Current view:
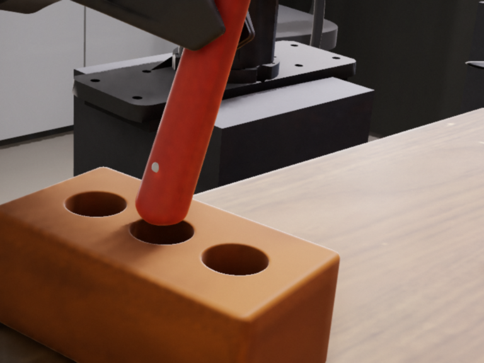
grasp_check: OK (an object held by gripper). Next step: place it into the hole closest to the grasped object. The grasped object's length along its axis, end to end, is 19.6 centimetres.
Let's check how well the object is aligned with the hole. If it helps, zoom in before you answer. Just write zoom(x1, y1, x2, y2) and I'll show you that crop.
zoom(10, 10, 270, 270)
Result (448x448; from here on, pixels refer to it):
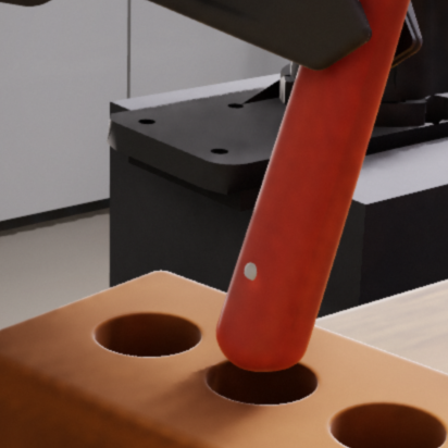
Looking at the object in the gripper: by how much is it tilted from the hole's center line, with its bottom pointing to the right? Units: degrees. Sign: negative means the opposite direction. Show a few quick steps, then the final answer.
Bottom at (253, 365)
30 mm back along its center line: (291, 209)
If it were straight, that would be at (259, 208)
The difference has a component of 31.6 px to the right
At about 5.76 px/mm, that's 31.6 / 5.76 = 5.5 mm
Its back end leans asin(5.5 / 30) = 11° that way, so its bottom points to the left
Answer: -11
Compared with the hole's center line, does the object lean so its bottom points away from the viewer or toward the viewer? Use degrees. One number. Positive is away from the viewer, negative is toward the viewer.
-4
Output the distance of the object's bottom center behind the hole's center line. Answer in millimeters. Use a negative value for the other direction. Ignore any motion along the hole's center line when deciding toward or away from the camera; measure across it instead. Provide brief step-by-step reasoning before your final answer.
Bottom at (253, 365), hole at (262, 379)
Gap along the axis ≈ 1.9 mm
Pushed straight in, it lands at (252, 375)
Its miss has a component of 4.0 px away from the viewer
Scale that way ≈ 2.39 px/mm
Offset = 4.0 / 2.39 = 1.7 mm
Answer: +1.7
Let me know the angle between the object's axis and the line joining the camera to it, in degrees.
69 deg
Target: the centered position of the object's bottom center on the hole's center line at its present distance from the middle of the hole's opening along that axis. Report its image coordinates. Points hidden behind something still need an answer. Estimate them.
(262, 369)
